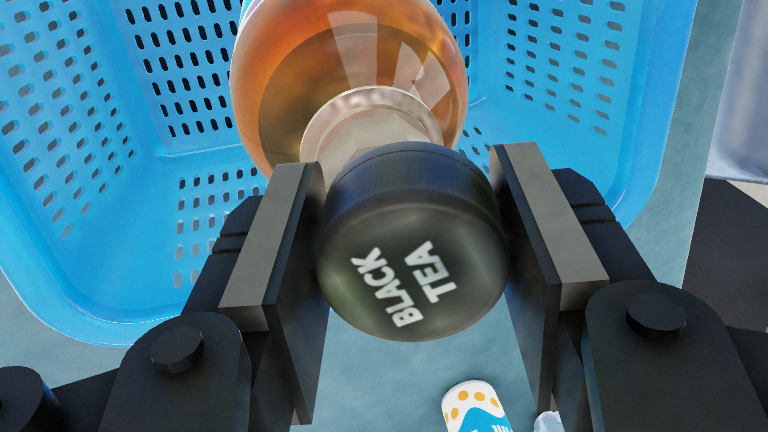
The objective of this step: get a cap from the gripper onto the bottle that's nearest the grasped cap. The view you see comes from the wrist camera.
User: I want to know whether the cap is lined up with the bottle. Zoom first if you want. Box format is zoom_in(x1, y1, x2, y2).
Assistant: zoom_in(290, 60, 540, 310)
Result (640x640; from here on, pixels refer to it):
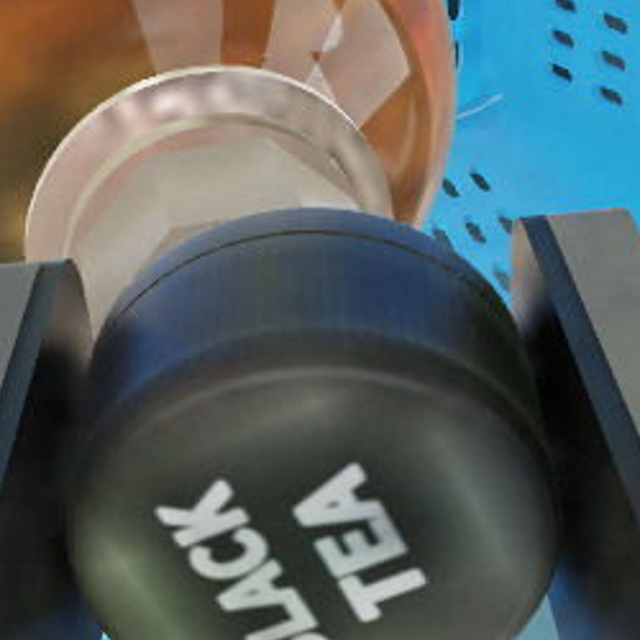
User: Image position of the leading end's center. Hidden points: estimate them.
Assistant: (307, 404)
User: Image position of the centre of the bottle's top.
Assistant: (251, 353)
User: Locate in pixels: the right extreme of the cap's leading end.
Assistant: (524, 345)
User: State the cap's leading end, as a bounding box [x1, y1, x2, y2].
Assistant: [88, 204, 530, 572]
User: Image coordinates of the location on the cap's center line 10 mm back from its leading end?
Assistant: (310, 495)
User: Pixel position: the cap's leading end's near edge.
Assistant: (237, 214)
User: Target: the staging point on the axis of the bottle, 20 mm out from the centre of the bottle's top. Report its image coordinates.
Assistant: (310, 514)
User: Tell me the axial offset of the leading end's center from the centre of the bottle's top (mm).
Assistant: 11.2 mm
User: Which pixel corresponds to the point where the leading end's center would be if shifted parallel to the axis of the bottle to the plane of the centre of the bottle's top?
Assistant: (273, 323)
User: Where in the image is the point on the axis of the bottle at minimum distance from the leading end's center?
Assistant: (282, 436)
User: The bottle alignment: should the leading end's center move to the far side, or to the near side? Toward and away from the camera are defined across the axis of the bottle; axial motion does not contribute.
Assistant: far side
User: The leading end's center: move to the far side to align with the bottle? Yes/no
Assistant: yes
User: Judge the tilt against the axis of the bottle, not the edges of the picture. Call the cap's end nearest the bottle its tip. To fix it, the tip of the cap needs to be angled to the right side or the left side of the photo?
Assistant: It needs to be angled to the left side.
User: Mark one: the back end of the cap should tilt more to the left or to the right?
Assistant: right
